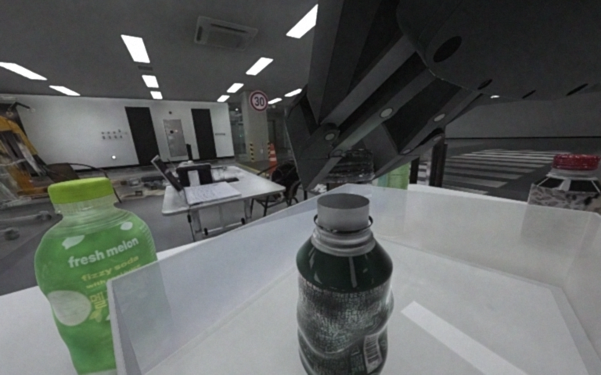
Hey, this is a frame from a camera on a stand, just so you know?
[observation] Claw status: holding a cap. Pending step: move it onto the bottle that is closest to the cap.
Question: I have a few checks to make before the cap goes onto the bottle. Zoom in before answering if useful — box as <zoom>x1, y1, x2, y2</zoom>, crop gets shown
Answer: <zoom>280, 140, 390, 250</zoom>
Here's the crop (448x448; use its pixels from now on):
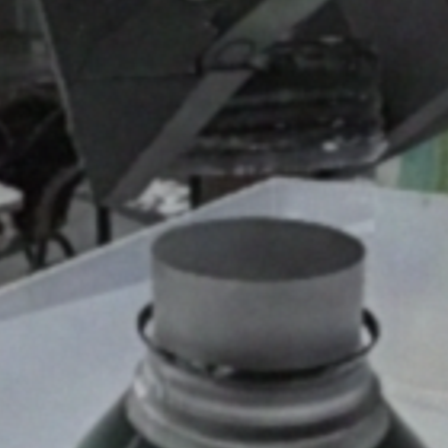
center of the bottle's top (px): [255, 245]
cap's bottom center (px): [255, 164]
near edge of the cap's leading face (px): [254, 174]
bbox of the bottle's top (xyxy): [151, 216, 365, 282]
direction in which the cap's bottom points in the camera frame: [0.07, 0.99, 0.09]
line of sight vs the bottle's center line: 72.0°
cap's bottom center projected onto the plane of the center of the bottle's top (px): [255, 245]
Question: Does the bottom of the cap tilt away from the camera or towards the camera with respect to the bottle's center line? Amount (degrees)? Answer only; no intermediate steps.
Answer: towards, 8.6°
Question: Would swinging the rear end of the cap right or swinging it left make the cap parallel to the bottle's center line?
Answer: right
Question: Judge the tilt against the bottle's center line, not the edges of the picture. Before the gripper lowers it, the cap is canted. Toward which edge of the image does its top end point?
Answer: Left
